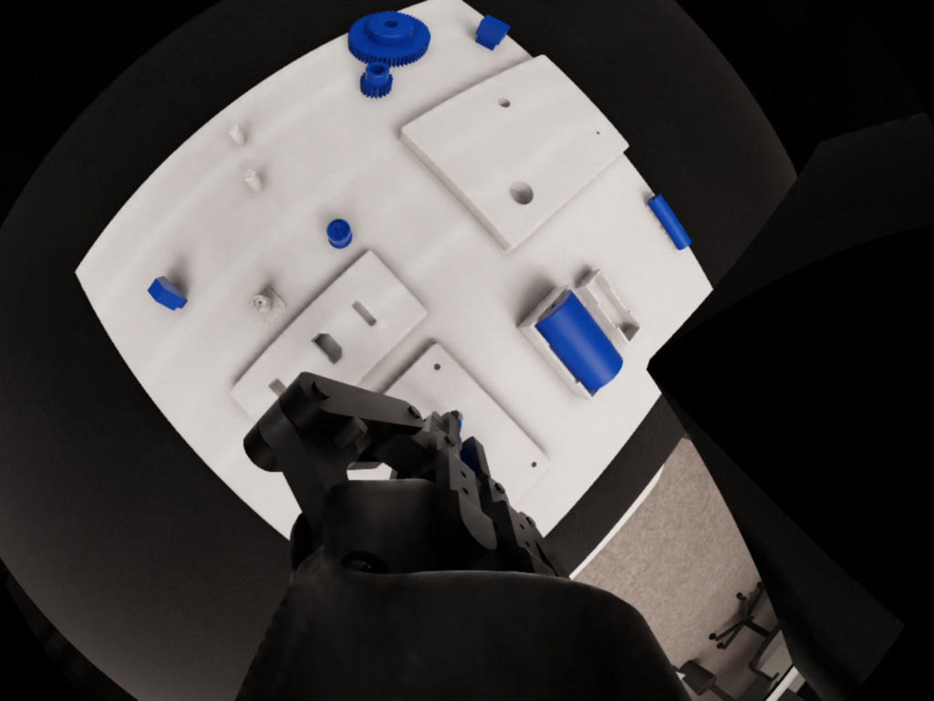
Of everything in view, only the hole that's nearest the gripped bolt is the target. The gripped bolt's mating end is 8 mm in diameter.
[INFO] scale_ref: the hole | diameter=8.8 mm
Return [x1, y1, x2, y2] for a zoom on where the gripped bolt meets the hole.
[400, 370, 500, 470]
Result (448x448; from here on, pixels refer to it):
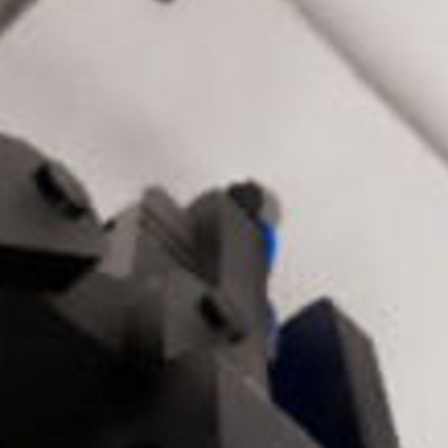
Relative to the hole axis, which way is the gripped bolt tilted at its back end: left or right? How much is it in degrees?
Hard to tell from this view: somewhere between 29 degrees left and 22 degrees right. A closer look or another angle would help.
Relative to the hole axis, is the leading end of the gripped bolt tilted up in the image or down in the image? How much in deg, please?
Hard to tell from this view: probably between 45 degrees up and 6 degrees down. A closer look or another angle would help.
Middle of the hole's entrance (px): [248, 214]
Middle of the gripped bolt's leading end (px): [242, 241]
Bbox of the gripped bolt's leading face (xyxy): [209, 211, 276, 270]
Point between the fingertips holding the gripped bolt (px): [223, 342]
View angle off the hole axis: 18 degrees
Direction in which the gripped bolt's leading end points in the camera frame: [0.08, -0.26, 0.96]
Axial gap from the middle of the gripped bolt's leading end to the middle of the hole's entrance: 14.4 mm
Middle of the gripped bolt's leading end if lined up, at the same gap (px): [275, 236]
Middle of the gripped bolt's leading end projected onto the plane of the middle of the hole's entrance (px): [217, 217]
